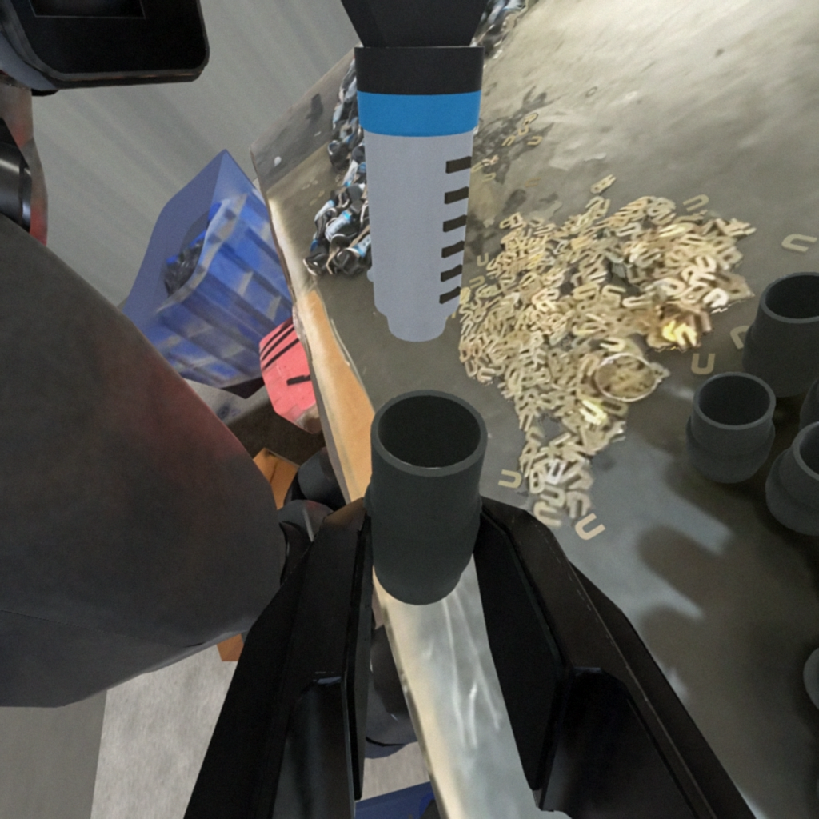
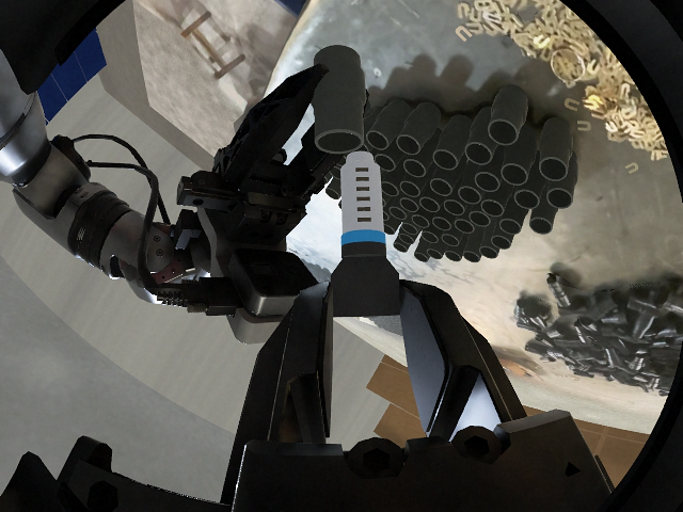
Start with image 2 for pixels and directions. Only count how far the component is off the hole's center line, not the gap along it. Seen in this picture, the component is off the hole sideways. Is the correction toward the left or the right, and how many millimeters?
Toward the left, 8 mm
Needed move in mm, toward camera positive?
-11 mm
